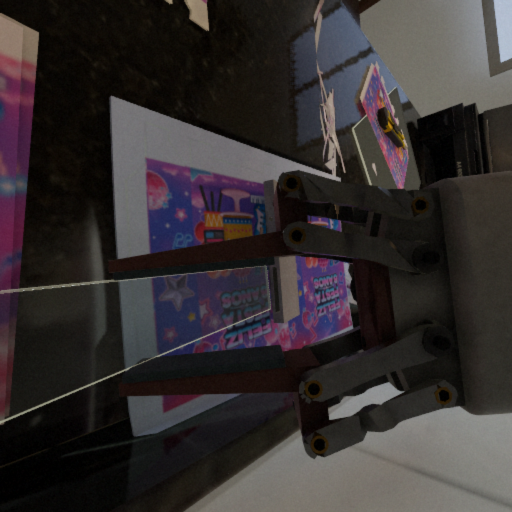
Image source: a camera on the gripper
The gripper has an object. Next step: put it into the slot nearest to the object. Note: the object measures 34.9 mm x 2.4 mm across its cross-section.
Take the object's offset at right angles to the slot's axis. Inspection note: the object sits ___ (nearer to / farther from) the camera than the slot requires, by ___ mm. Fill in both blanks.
Farther from, 3.5 mm

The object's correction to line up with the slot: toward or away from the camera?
Toward

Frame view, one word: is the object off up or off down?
up

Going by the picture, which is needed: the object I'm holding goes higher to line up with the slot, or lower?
lower

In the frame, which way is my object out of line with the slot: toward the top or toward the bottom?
top
